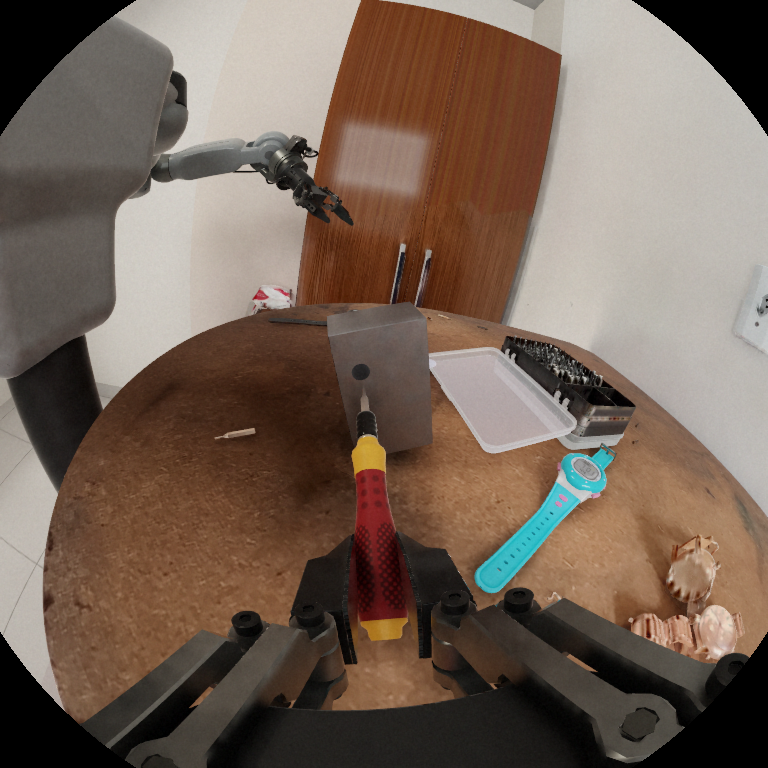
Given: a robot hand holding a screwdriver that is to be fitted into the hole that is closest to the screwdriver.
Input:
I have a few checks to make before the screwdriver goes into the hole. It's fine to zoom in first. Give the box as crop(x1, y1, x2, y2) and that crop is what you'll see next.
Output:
crop(300, 330, 400, 430)
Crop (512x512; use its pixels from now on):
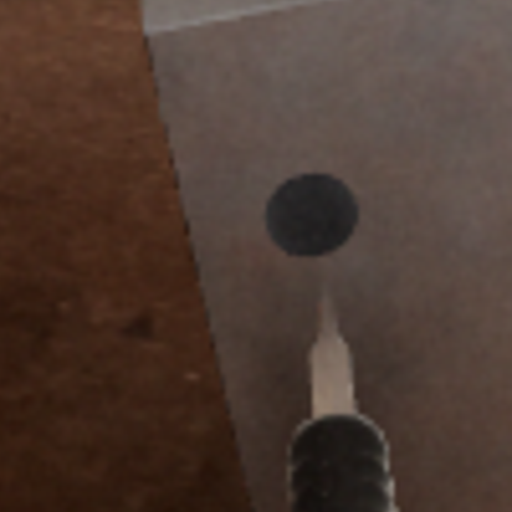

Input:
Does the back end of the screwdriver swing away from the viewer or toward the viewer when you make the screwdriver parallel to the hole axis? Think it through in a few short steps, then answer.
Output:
Leading end at (325, 294)
20 mm back along its center line: (336, 438)
If it were straight, that would be at (352, 397)
The difference has a component of 39.9 px away from the viewer
At about 8.34 px/mm, that's 39.9 / 8.34 = 4.8 mm
Its back end leans asin(4.8 / 20) = 14° that way, so its leading end points toward the viewer
=> toward

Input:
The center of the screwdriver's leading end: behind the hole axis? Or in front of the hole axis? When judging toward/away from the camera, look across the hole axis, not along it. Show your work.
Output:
Leading end at (325, 294), hole at (311, 215)
Gap along the axis ≈ 1.5 mm
Pushed straight in, it lands at (324, 287)
Its miss has a component of 72.1 px away from the viewer
Scale that way ≈ 8.17 px/mm
Offset = 72.1 / 8.17 = 8.8 mm
=> behind

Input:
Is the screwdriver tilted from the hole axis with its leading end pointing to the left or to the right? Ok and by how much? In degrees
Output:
right, 7°

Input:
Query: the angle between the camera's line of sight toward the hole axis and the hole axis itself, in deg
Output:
28°

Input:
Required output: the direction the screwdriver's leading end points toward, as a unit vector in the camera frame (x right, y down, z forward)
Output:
[-0.10, -0.70, 0.70]

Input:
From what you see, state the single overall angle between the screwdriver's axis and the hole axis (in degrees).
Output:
16°
